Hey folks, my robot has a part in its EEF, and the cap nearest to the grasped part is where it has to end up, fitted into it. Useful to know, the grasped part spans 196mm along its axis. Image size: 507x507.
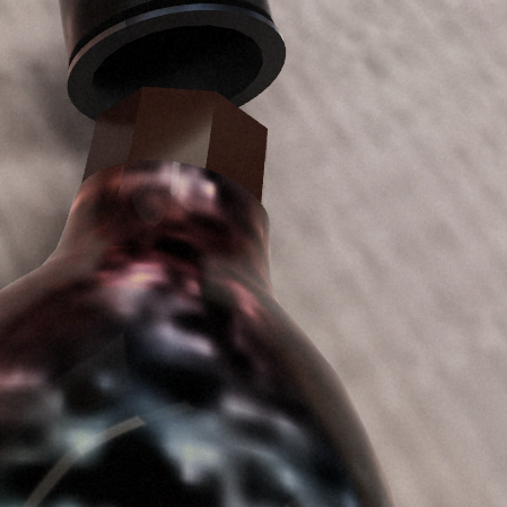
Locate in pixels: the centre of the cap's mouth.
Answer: (177, 75)
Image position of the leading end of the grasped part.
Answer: (183, 143)
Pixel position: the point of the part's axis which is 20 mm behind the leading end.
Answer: (163, 267)
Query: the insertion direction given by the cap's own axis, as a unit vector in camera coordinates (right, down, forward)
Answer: [-0.16, -0.84, 0.51]
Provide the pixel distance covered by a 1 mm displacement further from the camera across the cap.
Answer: 3.6
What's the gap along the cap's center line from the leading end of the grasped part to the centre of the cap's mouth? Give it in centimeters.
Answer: 0.79 cm
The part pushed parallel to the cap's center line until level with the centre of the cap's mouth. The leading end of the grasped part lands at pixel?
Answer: (173, 95)
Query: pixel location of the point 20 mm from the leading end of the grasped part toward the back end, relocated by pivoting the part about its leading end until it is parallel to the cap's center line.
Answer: (211, 278)
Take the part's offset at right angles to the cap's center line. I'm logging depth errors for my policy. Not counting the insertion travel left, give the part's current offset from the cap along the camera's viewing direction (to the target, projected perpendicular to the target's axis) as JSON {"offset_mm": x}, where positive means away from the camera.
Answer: {"offset_mm": 5.3}
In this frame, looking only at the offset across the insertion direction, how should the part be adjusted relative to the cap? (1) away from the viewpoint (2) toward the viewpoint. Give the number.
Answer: 2
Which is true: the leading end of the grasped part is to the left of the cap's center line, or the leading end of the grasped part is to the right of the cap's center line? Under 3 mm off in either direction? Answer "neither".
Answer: neither
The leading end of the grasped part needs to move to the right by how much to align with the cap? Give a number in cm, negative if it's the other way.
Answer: 0.12
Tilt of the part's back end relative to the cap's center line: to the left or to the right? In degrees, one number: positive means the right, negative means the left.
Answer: -16
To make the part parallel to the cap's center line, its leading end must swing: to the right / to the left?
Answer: Left
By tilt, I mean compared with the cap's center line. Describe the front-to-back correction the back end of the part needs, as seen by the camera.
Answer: Leaning away from the camera
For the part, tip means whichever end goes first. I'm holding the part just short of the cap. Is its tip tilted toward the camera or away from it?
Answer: Away from the camera.
